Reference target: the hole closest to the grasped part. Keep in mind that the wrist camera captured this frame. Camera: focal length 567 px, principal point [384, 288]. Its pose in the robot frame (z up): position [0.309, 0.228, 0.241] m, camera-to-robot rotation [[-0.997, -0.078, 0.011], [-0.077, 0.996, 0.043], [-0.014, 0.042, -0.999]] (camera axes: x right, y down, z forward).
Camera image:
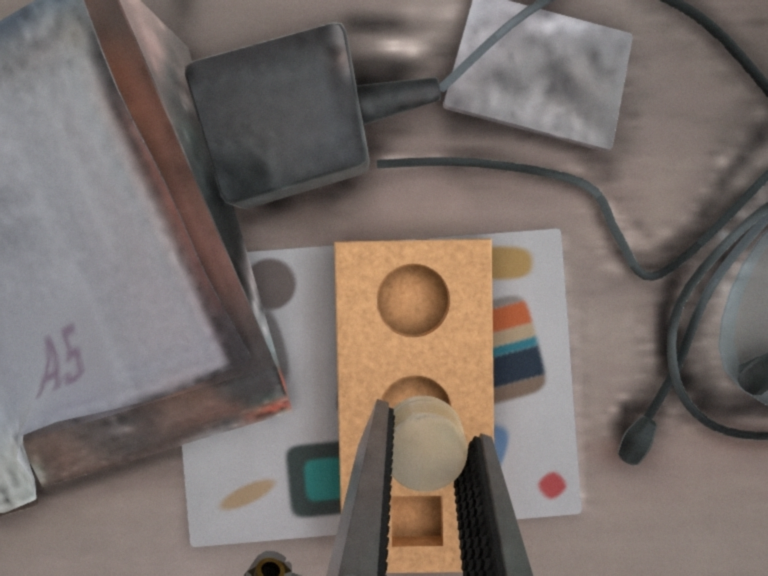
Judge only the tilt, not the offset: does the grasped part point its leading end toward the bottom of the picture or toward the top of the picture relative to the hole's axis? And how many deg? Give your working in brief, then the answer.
Leading end at [421, 433]
10 mm back along its center line: [424, 445]
If it were straight, that would be at [423, 442]
The difference has a component of 3.6 px toward the bottom of the picture
At about 2.79 px/mm, that's 3.6 / 2.79 = 1.3 mm
Its rear end leans asin(1.3 / 10) = 7° that way, so its leading end points toward the top of the picture
Final answer: 7 degrees up

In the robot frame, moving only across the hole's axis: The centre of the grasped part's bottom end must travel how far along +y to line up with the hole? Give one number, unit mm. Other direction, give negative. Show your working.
Move right ≈ 0.1 mm, along [-1.00, -0.08, 0.00]
Move toward the bottom of the picture ≈ 7.7 mm, along [-0.08, 1.00, 0.00]
y: 0.1 × -0.08 + 7.7 × 1.0 = 7.7 mm
Final answer: 7.7

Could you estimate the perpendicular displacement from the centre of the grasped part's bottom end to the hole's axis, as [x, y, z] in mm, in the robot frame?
[-0.7, 7.7, 0.0]

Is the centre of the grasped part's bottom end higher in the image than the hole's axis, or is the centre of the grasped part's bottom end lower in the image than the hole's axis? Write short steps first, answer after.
Leading end at [421, 433], hole at [415, 411]
Gap along the axis ≈ 60.2 mm
Pushed straight in, it lands at [415, 395]
Its miss has a component of 16.0 px toward the top of the picture
Scale that way ≈ 2.07 px/mm
Offset = 16.0 / 2.07 = 7.7 mm
Final answer: Higher

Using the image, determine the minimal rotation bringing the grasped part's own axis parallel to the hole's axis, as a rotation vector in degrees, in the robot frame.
[7, 3, 0]
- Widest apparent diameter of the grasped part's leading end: 81 px
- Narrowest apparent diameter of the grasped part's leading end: 76 px
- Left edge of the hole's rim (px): [378, 411]
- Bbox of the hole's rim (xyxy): [378, 375, 451, 447]
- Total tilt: 8 degrees
